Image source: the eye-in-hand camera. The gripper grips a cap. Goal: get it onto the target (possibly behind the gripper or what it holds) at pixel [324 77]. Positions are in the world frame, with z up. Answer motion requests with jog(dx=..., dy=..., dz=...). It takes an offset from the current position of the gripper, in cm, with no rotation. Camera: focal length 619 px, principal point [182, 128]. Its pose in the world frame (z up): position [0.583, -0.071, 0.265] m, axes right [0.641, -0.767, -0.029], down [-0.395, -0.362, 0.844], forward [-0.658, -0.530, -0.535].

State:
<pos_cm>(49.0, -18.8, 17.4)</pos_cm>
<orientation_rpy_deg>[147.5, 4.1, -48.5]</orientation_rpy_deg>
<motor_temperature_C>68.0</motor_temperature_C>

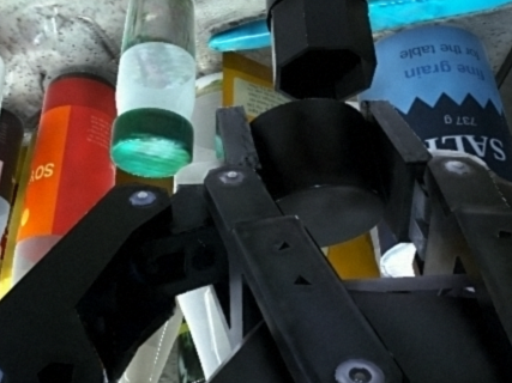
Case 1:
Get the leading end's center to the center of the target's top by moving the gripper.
jog(dx=0.8, dy=-0.3, dz=-1.7)
